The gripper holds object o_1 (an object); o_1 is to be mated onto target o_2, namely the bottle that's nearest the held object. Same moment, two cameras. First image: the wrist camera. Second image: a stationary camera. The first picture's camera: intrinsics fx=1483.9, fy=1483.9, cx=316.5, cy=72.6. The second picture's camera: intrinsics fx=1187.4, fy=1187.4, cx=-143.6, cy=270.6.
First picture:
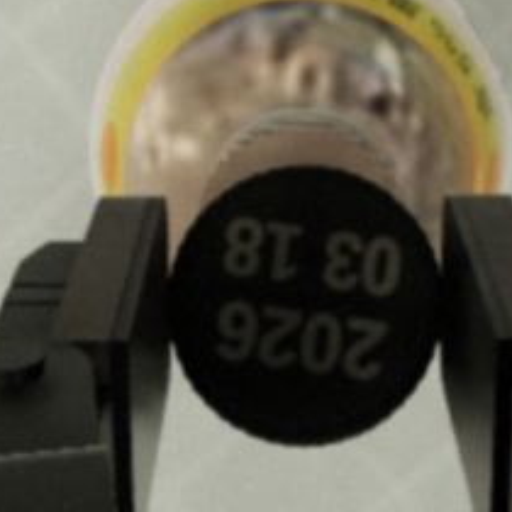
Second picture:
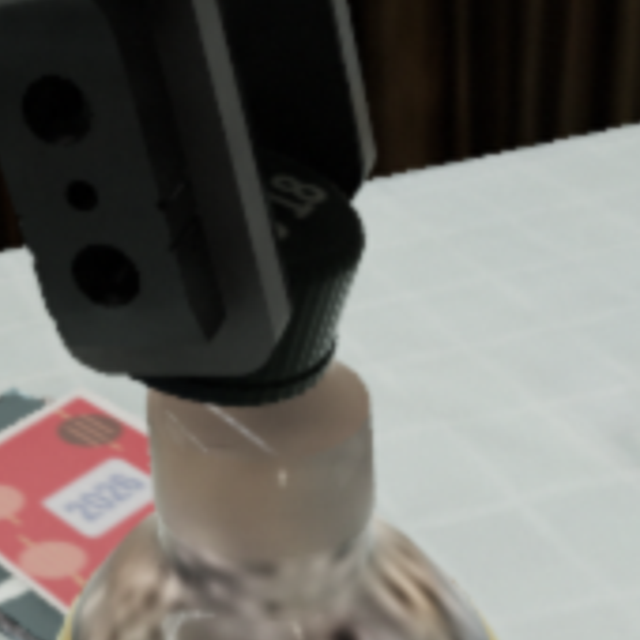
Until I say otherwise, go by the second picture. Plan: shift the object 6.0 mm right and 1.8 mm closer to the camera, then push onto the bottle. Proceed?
Not yet. Swing the object's back end 17° left and 6° farther from the camera, pivoting on its leading end. Then make that move, and guide it straight on.
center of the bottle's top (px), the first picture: [301, 233]
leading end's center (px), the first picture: [304, 307]
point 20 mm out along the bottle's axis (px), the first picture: [303, 274]
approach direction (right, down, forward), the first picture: [-0.02, -0.11, 0.99]
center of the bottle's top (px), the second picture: [254, 397]
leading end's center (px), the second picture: [195, 319]
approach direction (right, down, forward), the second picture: [0.19, 0.88, 0.43]
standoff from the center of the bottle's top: 9.9 mm
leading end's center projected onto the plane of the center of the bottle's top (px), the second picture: [200, 391]
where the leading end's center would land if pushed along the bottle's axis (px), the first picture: [304, 284]
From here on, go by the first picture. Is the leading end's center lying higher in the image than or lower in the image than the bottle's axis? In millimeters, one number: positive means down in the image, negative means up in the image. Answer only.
6.3
